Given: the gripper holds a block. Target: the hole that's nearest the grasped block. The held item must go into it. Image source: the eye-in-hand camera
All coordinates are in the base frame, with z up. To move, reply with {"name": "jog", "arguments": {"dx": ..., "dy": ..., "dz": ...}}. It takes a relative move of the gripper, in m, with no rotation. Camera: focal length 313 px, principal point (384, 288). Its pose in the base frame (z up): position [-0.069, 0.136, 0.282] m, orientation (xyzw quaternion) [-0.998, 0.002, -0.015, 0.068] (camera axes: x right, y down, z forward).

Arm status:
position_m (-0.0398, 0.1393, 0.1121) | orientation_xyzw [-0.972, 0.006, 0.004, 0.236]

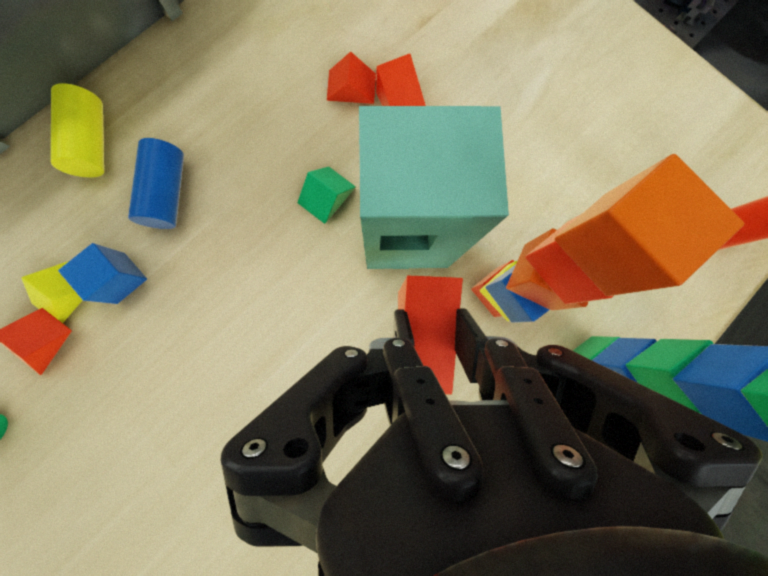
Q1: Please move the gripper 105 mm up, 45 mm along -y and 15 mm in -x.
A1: {"name": "jog", "arguments": {"dx": -0.0150, "dy": -0.0450, "dz": 0.1050}}
